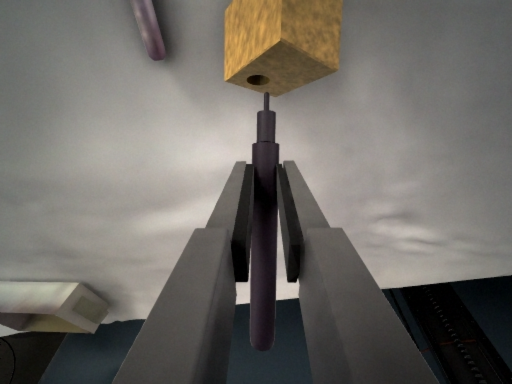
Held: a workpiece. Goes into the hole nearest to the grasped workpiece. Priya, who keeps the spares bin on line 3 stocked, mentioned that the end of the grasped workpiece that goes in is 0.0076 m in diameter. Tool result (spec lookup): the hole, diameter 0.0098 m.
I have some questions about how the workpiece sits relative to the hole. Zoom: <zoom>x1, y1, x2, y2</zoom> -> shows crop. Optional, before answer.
<zoom>180, 20, 340, 180</zoom>
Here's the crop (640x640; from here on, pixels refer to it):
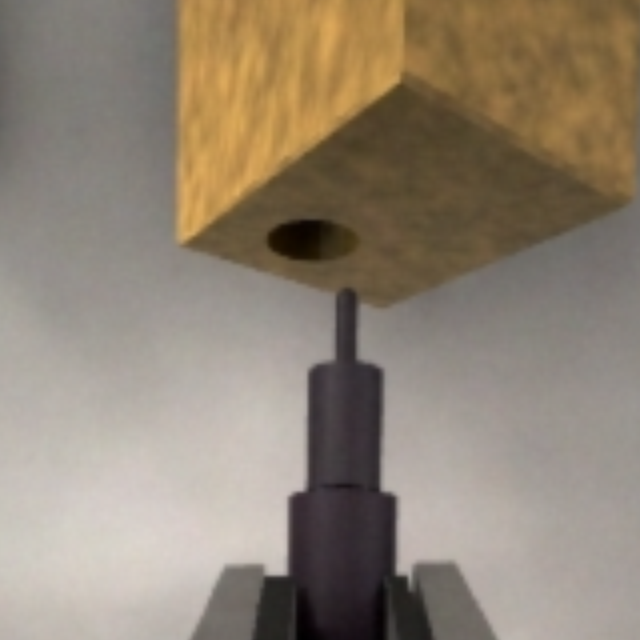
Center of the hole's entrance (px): (312, 241)
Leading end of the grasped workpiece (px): (347, 288)
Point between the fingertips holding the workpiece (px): (339, 628)
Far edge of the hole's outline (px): (313, 261)
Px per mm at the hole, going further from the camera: 4.3
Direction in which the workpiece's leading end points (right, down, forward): [0.02, -1.00, -0.08]
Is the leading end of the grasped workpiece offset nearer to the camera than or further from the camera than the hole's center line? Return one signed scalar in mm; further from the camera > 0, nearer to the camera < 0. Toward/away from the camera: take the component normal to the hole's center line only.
-5.3
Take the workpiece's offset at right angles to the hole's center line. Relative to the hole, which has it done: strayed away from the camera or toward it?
toward
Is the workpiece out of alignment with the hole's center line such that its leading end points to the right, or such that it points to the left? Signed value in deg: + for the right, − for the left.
-0.4
